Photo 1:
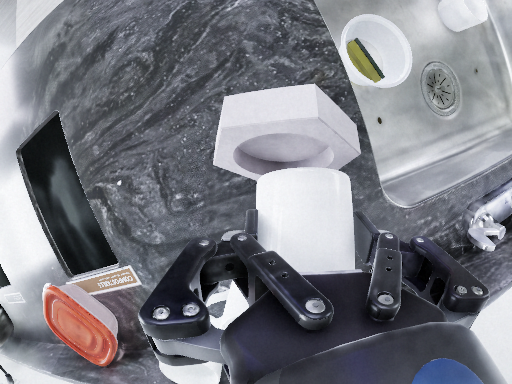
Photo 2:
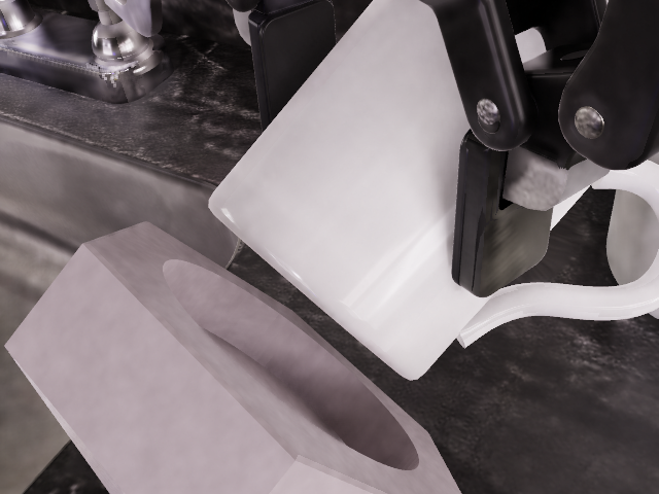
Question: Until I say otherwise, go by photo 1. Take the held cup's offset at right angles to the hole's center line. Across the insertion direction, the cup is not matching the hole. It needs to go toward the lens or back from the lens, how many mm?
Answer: Toward the lens, 11.9 mm.

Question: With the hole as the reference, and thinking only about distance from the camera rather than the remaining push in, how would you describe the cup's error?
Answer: Further from the camera than the target

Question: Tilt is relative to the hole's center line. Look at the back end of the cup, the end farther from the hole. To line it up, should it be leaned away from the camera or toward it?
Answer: Toward it

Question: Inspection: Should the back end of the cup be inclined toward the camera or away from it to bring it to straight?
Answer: The back end should be inclined 6° toward the camera.

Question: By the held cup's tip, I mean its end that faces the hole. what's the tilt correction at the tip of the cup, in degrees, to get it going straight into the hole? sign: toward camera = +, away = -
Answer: -6°

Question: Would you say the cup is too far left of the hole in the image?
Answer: No

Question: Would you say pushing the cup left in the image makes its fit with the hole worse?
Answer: No
